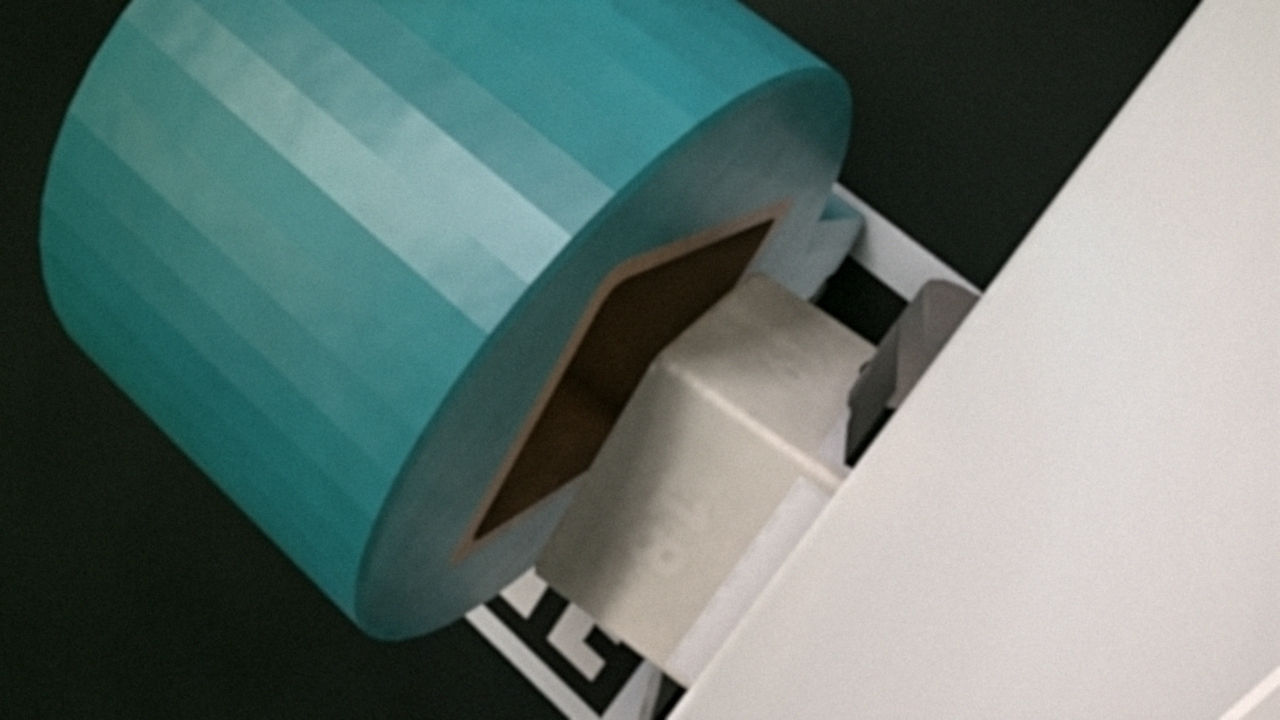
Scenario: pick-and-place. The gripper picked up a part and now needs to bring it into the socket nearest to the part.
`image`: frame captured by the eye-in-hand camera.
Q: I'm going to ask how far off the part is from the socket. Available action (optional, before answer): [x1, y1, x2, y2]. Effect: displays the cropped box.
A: [280, 0, 900, 620]
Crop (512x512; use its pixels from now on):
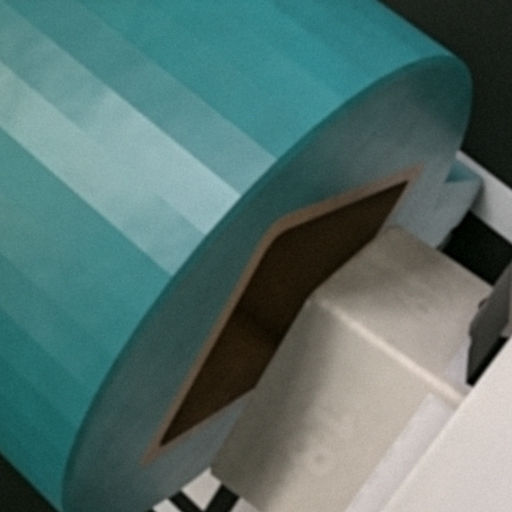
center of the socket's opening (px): (288, 309)
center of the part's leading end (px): (303, 340)
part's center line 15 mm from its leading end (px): (398, 408)
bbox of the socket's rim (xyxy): [153, 176, 413, 452]
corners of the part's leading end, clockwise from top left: (310, 292), (394, 219), (298, 375), (203, 473)
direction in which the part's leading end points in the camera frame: [-0.81, -0.57, 0.15]
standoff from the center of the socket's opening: 3.5 mm
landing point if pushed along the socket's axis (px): (283, 323)
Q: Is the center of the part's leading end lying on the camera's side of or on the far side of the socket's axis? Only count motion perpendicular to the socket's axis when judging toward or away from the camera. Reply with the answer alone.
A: far side
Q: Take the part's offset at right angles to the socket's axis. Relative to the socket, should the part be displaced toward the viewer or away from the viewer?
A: Toward the viewer
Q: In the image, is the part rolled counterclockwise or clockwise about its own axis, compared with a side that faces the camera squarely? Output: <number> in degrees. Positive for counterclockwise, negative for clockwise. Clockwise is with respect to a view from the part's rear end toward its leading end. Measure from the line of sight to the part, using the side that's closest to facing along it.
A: 32
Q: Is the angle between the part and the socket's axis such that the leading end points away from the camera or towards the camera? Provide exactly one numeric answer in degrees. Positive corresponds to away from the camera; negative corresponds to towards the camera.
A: -6
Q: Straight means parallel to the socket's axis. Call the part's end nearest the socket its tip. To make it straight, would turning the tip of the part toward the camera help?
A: No
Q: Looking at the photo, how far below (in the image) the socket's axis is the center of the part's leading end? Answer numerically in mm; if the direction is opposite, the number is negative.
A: 1.9
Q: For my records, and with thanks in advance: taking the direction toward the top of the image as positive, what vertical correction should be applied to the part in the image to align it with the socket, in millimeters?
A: +1.9 mm
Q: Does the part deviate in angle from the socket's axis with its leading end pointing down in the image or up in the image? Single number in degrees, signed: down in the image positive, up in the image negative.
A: 5
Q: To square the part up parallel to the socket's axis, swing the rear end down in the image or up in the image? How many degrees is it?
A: down, 5°
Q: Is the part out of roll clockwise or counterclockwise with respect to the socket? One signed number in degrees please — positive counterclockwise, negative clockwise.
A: -1
